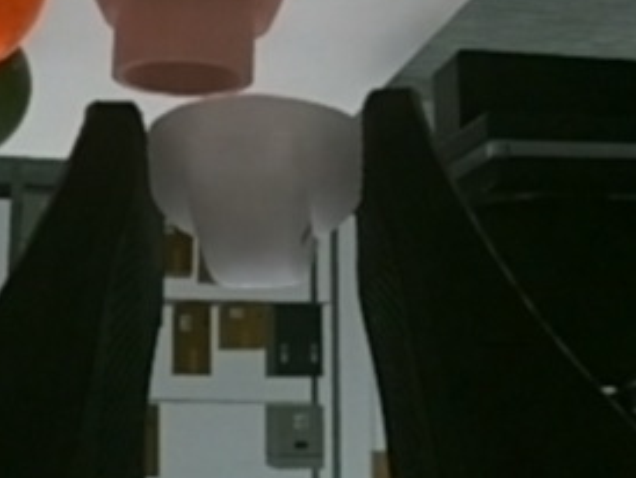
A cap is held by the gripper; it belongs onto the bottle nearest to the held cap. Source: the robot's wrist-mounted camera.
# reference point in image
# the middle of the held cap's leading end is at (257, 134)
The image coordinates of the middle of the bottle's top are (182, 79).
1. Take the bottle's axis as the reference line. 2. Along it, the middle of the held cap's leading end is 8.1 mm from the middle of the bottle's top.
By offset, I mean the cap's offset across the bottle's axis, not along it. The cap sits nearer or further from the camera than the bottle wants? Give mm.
Nearer, 3 mm.
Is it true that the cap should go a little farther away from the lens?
Yes
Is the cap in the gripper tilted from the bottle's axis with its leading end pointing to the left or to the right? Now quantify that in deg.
0 deg
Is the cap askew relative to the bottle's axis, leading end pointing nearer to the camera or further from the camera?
further
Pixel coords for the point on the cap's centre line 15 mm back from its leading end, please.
(256, 248)
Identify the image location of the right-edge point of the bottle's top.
(255, 80)
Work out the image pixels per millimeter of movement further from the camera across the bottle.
2.1
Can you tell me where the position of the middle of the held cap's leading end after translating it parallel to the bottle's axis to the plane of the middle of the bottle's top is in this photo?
(257, 74)
